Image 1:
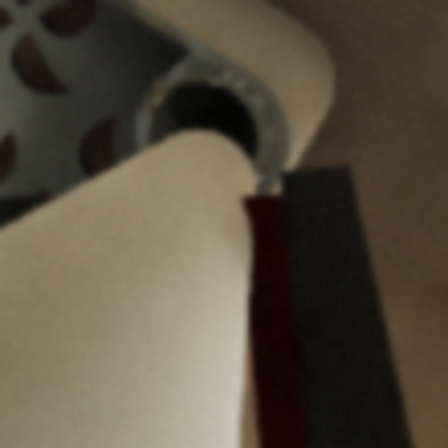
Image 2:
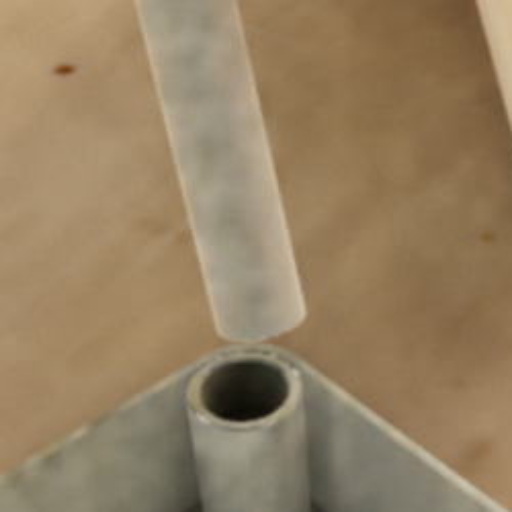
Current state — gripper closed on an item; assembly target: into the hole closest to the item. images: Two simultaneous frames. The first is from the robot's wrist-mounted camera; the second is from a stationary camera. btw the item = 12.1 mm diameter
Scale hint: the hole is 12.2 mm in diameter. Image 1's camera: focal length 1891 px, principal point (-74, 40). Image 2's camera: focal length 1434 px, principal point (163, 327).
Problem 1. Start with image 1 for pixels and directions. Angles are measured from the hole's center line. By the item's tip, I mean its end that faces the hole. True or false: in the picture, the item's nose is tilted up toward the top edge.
False

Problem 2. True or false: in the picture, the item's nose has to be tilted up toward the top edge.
True

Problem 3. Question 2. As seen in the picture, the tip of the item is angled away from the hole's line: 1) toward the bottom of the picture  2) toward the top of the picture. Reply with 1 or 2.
1

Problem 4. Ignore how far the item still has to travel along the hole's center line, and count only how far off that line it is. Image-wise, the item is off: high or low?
Low

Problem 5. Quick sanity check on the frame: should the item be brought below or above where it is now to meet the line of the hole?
Above

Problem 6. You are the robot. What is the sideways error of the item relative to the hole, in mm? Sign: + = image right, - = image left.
+2.7 mm

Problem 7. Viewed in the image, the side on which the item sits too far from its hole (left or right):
Right

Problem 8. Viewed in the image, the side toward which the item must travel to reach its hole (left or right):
Left

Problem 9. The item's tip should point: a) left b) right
b
